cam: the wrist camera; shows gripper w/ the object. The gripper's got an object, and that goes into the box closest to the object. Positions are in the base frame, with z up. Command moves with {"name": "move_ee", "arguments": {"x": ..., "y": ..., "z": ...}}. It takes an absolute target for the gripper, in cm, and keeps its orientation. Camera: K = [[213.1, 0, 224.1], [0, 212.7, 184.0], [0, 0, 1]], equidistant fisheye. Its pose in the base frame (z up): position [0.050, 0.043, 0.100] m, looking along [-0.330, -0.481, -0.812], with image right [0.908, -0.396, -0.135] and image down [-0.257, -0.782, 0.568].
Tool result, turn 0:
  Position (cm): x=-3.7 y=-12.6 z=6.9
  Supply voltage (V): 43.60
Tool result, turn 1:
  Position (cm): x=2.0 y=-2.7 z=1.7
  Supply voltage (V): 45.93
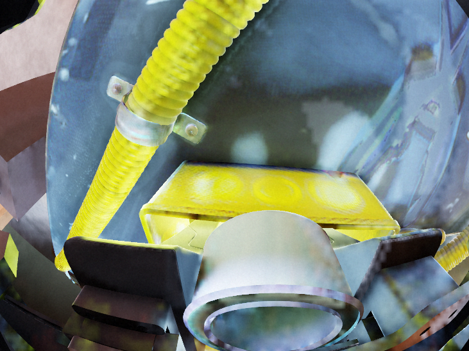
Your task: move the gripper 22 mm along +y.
{"name": "move_ee", "arguments": {"x": 2.0, "y": -0.5, "z": 1.7}}
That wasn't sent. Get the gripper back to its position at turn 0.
{"name": "move_ee", "arguments": {"x": -3.7, "y": -12.6, "z": 6.9}}
